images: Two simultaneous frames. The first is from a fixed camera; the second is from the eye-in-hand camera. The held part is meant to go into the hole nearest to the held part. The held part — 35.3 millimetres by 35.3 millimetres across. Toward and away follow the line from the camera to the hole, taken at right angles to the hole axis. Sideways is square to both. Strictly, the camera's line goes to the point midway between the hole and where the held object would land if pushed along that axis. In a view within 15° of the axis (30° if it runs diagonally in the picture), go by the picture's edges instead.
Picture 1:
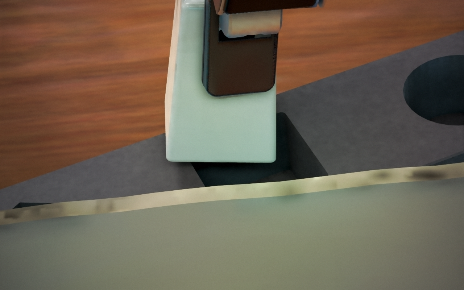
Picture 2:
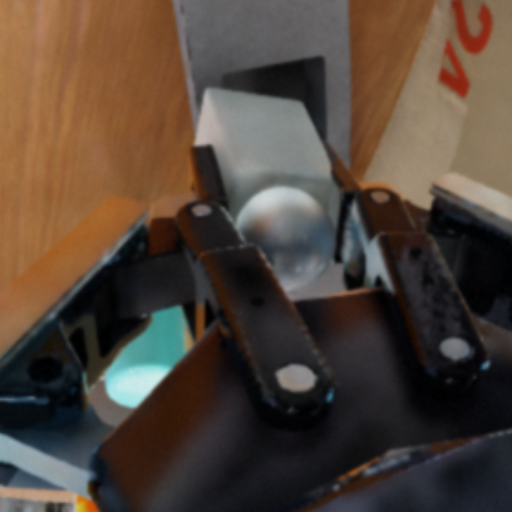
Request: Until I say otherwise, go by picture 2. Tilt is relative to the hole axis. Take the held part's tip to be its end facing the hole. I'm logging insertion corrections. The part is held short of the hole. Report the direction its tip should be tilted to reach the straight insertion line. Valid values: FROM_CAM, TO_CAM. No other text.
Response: TO_CAM
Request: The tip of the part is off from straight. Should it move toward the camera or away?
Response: toward
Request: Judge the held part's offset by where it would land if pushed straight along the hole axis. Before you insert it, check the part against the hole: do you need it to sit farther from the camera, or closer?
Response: Closer
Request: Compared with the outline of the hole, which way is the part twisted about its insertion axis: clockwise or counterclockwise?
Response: It's twisted clockwise.
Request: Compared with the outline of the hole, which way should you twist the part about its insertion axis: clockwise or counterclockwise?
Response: Twist it counterclockwise.
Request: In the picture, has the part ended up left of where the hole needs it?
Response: Yes
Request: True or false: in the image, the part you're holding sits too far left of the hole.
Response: True
